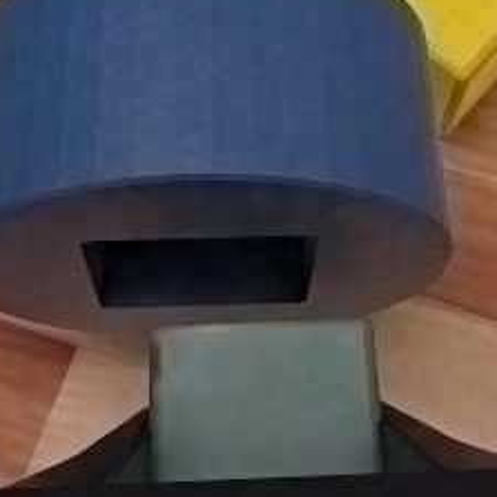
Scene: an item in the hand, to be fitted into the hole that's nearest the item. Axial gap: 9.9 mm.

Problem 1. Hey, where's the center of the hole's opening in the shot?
[201, 274]
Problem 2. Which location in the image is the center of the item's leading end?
[258, 337]
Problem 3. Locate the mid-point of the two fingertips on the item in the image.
[255, 428]
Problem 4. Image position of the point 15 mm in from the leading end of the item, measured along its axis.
[262, 451]
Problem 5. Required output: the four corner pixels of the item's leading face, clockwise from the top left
[146, 323], [374, 314], [351, 349], [160, 357]
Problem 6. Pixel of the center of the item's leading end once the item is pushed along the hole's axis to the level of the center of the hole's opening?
[256, 269]
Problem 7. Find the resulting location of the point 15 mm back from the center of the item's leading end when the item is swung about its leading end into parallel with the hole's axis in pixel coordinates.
[262, 450]
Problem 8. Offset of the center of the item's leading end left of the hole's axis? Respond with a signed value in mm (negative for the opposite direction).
-8
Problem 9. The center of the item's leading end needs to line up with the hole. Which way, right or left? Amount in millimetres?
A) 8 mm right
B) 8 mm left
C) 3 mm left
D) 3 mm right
B
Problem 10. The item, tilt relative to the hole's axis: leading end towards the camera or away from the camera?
Towards
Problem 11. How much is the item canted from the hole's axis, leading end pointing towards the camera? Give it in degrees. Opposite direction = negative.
5
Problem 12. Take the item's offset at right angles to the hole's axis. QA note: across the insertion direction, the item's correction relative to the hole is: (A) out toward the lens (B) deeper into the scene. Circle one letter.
B
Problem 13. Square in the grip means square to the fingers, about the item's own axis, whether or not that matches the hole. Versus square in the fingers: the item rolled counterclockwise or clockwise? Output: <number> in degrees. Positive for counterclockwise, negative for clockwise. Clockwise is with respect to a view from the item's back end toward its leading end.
-1
